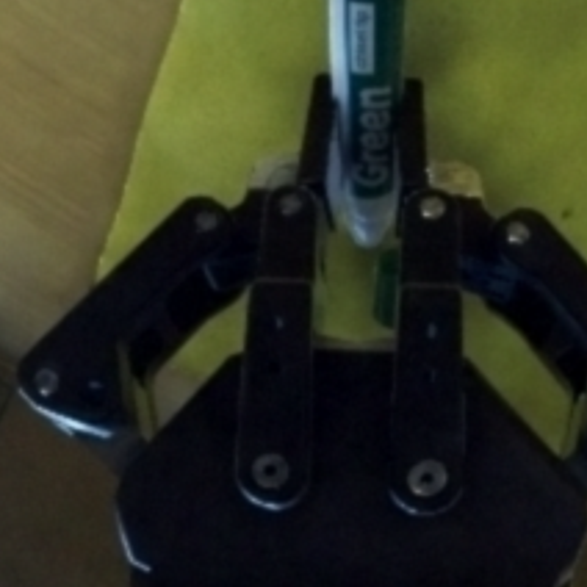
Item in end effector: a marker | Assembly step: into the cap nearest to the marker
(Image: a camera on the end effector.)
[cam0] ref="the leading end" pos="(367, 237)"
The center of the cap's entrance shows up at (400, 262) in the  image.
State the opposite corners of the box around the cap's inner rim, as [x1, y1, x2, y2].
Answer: [377, 248, 422, 277]
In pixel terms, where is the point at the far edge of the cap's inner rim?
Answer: (399, 248)
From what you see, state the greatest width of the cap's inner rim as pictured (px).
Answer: 45 px
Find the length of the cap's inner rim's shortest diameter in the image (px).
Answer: 28 px
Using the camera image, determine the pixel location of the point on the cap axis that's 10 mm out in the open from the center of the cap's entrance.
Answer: (400, 238)
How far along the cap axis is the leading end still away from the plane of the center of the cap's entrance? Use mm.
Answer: 11.9 mm
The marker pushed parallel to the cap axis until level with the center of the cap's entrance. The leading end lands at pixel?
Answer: (368, 266)
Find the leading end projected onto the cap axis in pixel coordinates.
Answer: (401, 234)
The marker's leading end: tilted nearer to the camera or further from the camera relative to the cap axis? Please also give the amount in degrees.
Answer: further, 13 degrees
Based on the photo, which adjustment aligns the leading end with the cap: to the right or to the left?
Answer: right
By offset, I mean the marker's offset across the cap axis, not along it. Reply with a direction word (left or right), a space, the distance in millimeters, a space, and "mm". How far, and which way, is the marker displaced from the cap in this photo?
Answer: left 10.4 mm
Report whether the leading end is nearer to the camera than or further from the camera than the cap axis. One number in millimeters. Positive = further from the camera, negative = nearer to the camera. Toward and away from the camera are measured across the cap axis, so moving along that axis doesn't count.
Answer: -2.2
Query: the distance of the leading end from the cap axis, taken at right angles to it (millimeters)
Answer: 10.6 mm
